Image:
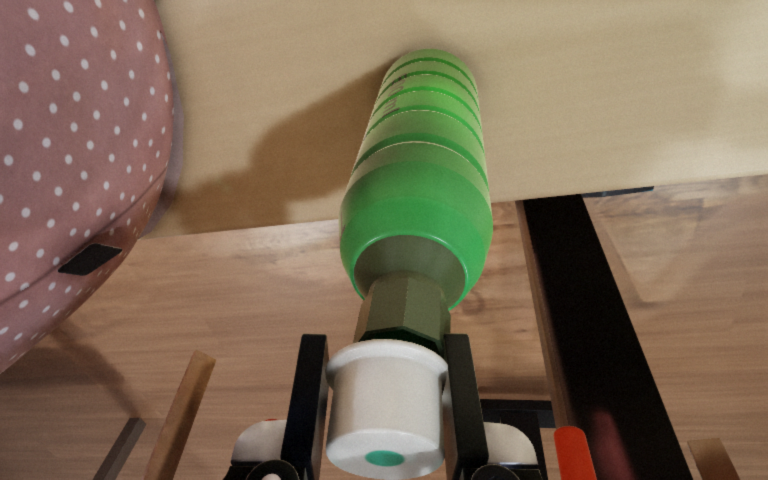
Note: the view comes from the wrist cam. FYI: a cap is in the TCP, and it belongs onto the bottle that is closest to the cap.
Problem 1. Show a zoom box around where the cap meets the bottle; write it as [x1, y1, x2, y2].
[330, 270, 540, 480]
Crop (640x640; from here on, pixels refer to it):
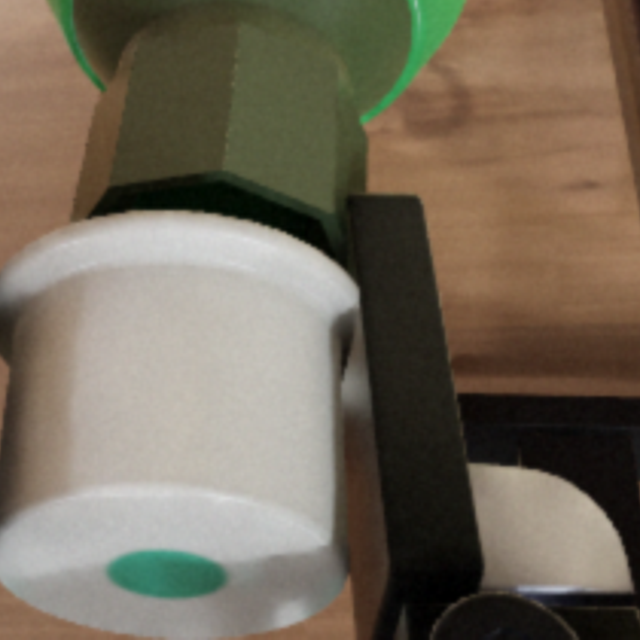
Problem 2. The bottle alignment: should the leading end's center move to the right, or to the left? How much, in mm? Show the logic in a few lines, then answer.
Leading end at [177, 317], bottle at [214, 269]
Gap along the axis ≈ 5.6 mm
Pushed straight on, it lands at [184, 268]
Its miss has a component of 29.8 px to the left
Scale that way ≈ 10.32 px/mm
Offset = 29.8 / 10.32 = 2.9 mm
=> Right, 2.9 mm
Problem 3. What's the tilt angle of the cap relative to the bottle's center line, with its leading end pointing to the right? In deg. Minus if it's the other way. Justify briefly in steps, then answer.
Leading end at [177, 317]
20 mm back along its center line: [167, 532]
If it were straight, that would be at [150, 521]
The difference has a component of 18.0 px to the right
At about 12.01 px/mm, that's 18.0 / 12.01 = 1.5 mm
Its back end leans asin(1.5 / 20) = 4° that way, so its leading end points to the left
=> -4
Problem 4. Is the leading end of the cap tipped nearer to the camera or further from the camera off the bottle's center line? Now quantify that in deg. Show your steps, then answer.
Leading end at [177, 317]
20 mm back along its center line: [167, 532]
If it were straight, that would be at [150, 521]
The difference has a component of 10.1 px further from the camera
At about 6.04 px/mm, that's 10.1 / 6.04 = 1.7 mm
Its back end leans asin(1.7 / 20) = 5° that way, so its leading end points nearer to the camera
=> Nearer, 5°
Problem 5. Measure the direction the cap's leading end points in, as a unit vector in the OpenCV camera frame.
[0.05, -0.69, 0.72]
